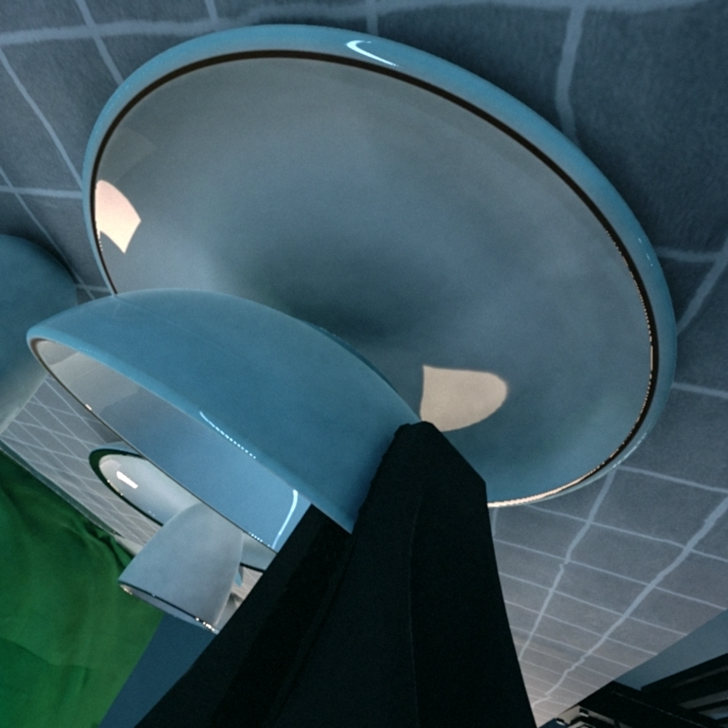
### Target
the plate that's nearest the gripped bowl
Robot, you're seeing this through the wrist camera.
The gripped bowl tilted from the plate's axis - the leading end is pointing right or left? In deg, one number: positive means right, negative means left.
7.6
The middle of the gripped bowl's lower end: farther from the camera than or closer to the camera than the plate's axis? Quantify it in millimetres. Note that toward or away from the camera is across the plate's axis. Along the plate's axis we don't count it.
0 mm
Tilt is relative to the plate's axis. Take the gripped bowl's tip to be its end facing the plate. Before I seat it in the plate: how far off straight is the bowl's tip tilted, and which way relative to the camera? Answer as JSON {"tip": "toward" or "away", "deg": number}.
{"tip": "toward", "deg": 9.2}
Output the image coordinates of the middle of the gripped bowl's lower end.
(328, 381)
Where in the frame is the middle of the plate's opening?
(340, 360)
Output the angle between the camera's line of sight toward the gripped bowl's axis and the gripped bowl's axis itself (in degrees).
66.5°
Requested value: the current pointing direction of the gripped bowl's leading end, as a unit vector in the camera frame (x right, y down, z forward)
[0.51, -0.72, 0.47]
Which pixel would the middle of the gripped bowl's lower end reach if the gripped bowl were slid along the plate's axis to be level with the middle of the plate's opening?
(339, 360)
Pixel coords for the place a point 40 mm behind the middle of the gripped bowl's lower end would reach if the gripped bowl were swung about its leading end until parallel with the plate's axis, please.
(267, 496)
